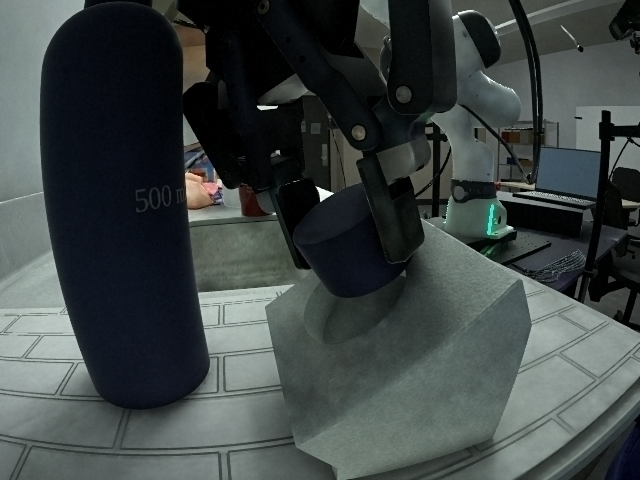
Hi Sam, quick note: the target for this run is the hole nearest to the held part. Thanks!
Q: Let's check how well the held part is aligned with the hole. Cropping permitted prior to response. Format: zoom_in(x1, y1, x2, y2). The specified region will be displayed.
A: zoom_in(280, 160, 500, 380)
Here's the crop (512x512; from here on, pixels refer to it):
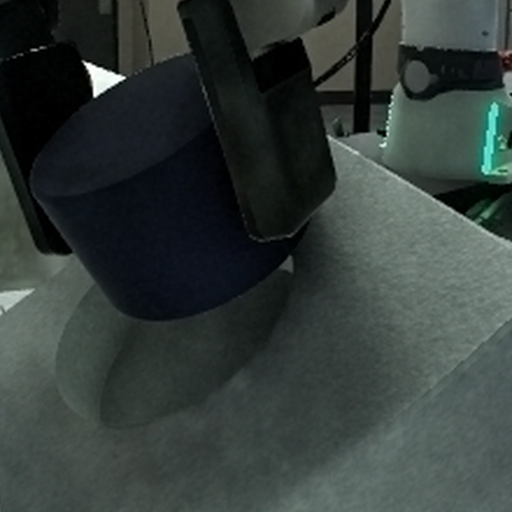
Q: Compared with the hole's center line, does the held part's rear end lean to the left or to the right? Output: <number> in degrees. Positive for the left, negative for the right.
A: -3
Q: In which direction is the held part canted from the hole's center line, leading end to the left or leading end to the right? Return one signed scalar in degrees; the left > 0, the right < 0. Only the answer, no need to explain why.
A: 3
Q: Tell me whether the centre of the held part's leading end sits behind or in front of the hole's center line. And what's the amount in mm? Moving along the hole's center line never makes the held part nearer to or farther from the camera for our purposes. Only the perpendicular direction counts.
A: 8.5 mm behind
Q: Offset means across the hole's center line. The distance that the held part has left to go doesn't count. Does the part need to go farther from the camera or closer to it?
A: Closer to the camera, by 8.5 mm.
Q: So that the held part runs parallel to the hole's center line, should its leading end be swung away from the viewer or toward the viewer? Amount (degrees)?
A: 1° away
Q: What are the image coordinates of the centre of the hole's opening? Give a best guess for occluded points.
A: [167, 310]
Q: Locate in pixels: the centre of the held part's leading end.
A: [207, 237]
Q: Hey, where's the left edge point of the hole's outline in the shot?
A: [57, 387]
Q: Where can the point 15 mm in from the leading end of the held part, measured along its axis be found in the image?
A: [169, 174]
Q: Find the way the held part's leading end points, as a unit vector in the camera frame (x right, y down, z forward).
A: [0.50, 0.76, 0.41]
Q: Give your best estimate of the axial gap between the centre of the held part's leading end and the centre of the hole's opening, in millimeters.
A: 1.5
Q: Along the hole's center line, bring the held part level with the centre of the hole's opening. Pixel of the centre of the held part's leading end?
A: [211, 243]
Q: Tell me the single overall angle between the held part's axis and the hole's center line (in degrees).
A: 4
